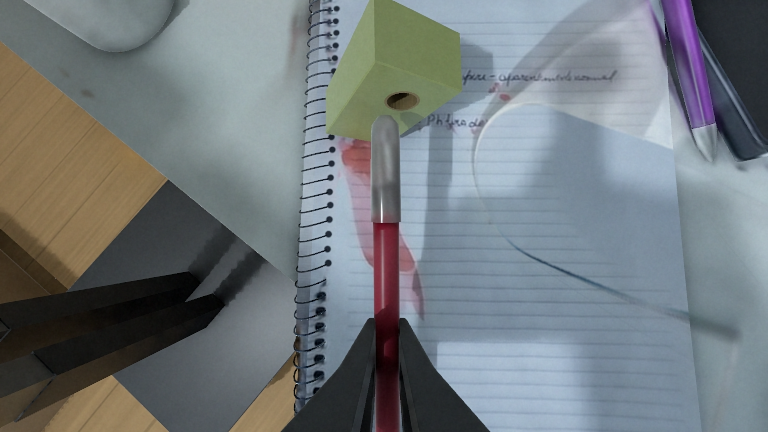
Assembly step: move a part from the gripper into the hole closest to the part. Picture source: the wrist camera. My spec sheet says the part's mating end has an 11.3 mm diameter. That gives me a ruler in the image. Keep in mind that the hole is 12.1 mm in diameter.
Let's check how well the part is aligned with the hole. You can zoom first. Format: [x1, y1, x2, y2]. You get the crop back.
[320, 30, 490, 200]
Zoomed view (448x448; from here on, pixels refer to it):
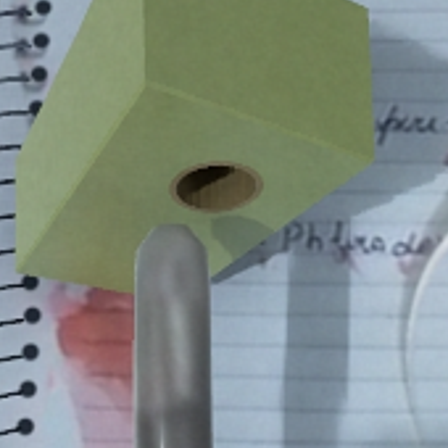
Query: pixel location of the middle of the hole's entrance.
(216, 188)
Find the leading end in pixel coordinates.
(171, 226)
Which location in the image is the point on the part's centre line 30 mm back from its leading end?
(173, 433)
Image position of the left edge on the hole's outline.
(175, 190)
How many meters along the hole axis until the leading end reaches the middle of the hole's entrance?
0.0076 m
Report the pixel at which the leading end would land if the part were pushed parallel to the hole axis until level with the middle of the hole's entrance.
(171, 176)
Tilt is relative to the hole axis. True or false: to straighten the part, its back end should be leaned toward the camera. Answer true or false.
true
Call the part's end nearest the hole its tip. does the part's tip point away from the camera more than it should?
no
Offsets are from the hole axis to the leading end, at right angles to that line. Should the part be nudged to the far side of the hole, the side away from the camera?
Yes
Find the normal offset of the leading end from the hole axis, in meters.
0.0077 m
